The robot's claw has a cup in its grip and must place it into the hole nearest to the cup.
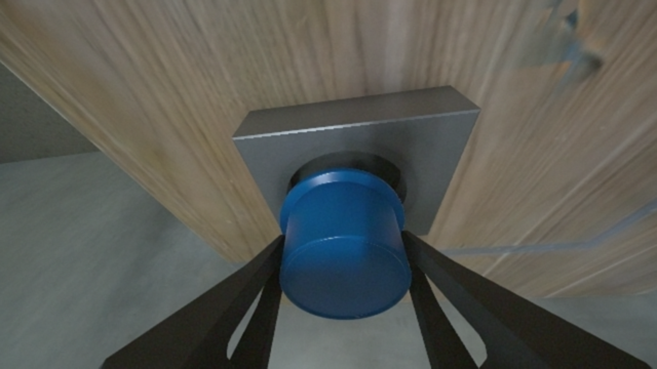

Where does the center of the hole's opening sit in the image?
(345, 199)

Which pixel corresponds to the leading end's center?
(341, 222)

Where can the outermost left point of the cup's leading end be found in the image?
(282, 225)

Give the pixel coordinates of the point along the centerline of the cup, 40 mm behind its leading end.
(344, 274)

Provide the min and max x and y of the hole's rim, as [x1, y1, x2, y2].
[286, 151, 406, 231]

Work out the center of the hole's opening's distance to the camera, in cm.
13.8 cm

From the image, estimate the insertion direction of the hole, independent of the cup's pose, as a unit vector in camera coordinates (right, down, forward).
[0.01, -0.70, 0.71]

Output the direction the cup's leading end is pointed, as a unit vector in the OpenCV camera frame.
[0.02, -0.48, 0.88]

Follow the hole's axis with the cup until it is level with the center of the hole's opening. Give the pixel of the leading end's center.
(340, 206)

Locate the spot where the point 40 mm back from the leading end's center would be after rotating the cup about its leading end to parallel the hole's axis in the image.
(344, 285)

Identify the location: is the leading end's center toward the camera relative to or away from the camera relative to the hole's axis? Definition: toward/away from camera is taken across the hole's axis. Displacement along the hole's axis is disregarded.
Away

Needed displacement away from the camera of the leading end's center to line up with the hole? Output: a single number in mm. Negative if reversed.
-7.2

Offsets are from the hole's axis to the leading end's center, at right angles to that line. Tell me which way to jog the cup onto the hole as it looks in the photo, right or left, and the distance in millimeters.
Right, 4.2 millimeters

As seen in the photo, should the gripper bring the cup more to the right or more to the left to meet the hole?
It should bring it more to the right.

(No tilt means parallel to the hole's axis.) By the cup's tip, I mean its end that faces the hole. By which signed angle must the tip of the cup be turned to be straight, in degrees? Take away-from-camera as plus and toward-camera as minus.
-15.7°

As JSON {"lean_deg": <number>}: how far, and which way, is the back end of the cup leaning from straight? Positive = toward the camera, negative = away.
{"lean_deg": 15.7}
